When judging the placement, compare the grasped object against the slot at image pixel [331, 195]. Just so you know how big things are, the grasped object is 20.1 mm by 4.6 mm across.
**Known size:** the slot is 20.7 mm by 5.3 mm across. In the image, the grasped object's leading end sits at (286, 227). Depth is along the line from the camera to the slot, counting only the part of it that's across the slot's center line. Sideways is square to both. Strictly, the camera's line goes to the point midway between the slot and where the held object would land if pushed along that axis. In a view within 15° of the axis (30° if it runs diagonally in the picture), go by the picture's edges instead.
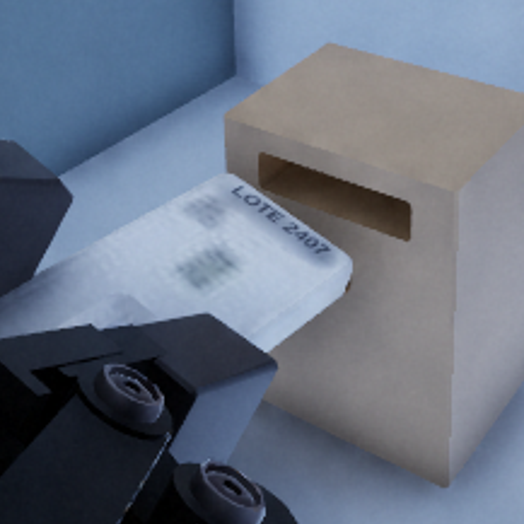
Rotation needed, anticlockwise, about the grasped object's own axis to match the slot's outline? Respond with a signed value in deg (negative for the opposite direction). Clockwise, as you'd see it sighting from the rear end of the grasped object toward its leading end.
15

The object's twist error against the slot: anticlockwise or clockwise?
The twist error is clockwise.

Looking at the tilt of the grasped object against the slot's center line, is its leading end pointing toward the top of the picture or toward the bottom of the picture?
Down

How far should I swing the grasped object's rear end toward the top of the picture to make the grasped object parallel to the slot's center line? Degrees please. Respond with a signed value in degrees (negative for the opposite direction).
-5

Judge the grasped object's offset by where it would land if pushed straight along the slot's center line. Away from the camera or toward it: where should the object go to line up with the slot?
Toward it

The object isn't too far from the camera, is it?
Yes, it is.

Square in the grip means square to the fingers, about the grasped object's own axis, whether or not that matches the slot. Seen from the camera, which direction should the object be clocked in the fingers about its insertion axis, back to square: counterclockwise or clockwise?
clockwise

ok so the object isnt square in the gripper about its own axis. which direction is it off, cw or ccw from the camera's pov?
ccw
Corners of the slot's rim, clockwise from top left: (257, 150), (411, 203), (411, 243), (259, 188)
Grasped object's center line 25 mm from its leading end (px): (144, 319)
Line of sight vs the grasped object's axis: 44 degrees
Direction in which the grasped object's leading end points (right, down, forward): [0.64, -0.21, 0.74]
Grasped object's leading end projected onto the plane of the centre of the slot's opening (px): (299, 216)
